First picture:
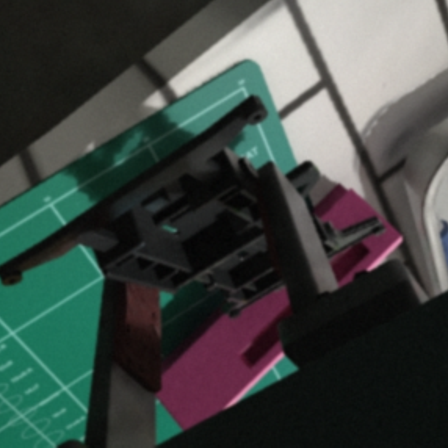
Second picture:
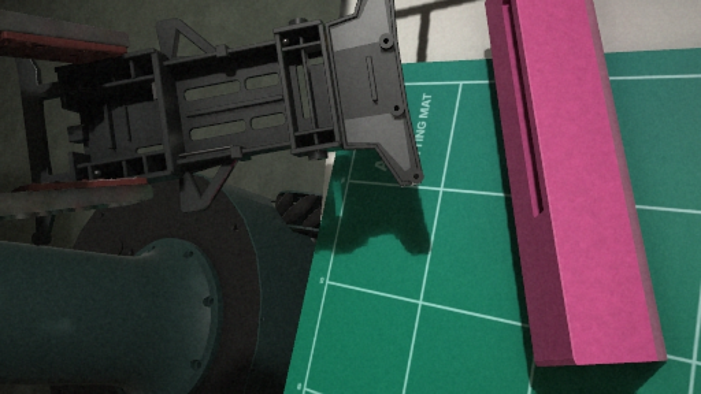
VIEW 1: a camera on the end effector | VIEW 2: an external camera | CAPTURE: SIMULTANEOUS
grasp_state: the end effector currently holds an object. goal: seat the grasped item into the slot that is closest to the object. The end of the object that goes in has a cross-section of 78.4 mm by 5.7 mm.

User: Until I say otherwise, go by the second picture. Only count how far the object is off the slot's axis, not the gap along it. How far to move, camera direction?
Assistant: 11 mm toward the camera.

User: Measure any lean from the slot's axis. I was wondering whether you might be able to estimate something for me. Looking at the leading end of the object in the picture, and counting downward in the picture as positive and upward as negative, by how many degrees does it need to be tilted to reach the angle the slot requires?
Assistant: +8°

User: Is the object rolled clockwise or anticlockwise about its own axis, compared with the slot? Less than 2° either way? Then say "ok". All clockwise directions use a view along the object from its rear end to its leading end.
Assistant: clockwise

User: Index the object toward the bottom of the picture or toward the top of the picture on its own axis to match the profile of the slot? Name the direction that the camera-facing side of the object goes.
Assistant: up

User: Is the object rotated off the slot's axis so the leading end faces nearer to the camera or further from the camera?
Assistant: nearer

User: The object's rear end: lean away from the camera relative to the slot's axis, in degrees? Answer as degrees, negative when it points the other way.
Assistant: +8
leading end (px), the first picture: [304, 271]
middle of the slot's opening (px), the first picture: [303, 303]
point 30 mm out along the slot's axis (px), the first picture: [292, 302]
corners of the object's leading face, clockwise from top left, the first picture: [228, 308], [379, 219], [386, 231], [233, 319]
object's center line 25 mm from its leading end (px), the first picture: [284, 261]
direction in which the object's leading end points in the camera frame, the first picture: [0.43, 0.25, 0.87]
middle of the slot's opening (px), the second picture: [520, 97]
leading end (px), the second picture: [407, 73]
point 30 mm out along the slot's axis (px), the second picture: [432, 100]
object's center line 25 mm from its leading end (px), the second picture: [338, 86]
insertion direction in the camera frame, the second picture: [1.00, -0.04, 0.02]
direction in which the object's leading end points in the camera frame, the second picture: [0.98, -0.15, -0.13]
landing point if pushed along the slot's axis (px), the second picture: [511, 69]
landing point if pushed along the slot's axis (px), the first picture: [315, 276]

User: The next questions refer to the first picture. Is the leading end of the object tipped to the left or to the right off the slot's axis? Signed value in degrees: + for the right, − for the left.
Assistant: +10

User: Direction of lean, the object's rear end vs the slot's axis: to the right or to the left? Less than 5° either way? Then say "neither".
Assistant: left
